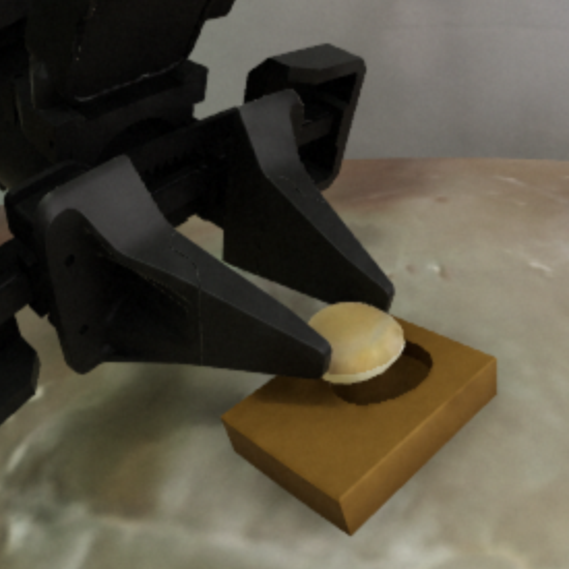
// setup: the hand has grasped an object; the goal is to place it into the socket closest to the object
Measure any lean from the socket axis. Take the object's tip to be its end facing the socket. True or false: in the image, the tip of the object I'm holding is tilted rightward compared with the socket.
False
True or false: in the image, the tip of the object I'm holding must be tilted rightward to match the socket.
True
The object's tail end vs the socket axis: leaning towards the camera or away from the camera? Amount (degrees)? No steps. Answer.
Towards, 5°
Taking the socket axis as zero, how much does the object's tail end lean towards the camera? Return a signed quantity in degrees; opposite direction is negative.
5
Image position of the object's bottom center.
(352, 353)
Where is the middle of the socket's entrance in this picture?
(376, 367)
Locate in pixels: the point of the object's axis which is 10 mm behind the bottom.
(351, 324)
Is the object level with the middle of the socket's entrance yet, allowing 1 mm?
No
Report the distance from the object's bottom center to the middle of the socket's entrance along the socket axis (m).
0.0065 m
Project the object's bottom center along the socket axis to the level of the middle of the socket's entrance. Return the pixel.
(355, 372)
